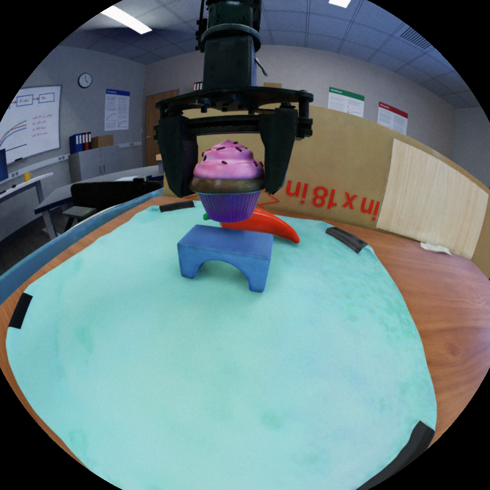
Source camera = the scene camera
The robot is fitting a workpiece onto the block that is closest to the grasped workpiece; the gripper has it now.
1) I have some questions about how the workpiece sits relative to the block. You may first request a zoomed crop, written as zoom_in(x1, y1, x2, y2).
zoom_in(130, 120, 310, 300)
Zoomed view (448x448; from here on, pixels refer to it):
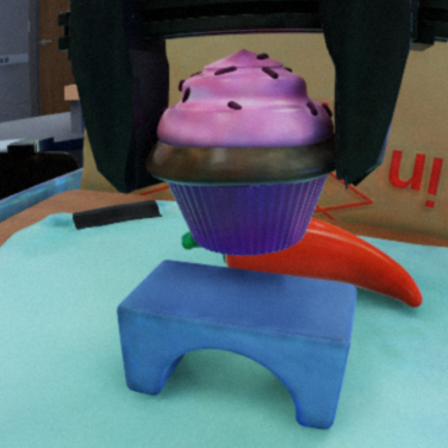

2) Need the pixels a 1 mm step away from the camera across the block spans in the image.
1.8

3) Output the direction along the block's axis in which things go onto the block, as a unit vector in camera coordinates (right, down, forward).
[-0.07, 0.86, 0.51]

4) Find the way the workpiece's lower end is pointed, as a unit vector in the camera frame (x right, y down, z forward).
[0.00, 0.86, 0.51]

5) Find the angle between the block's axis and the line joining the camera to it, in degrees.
62°

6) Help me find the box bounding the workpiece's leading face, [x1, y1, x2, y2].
[193, 217, 305, 258]

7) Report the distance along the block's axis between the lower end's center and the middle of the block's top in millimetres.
9.7 mm

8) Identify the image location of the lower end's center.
(249, 235)

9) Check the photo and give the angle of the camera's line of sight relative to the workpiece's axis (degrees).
69°

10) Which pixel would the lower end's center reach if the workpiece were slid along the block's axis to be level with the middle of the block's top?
(248, 267)

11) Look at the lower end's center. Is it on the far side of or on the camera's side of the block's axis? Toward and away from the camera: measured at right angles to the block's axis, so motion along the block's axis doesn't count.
far side

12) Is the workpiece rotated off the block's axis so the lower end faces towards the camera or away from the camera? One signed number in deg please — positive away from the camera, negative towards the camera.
0

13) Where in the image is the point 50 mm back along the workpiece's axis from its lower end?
(243, 51)

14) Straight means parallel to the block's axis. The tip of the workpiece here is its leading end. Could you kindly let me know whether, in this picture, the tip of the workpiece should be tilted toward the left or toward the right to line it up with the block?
The tip should be tilted toward the left.

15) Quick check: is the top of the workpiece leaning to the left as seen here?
Yes.
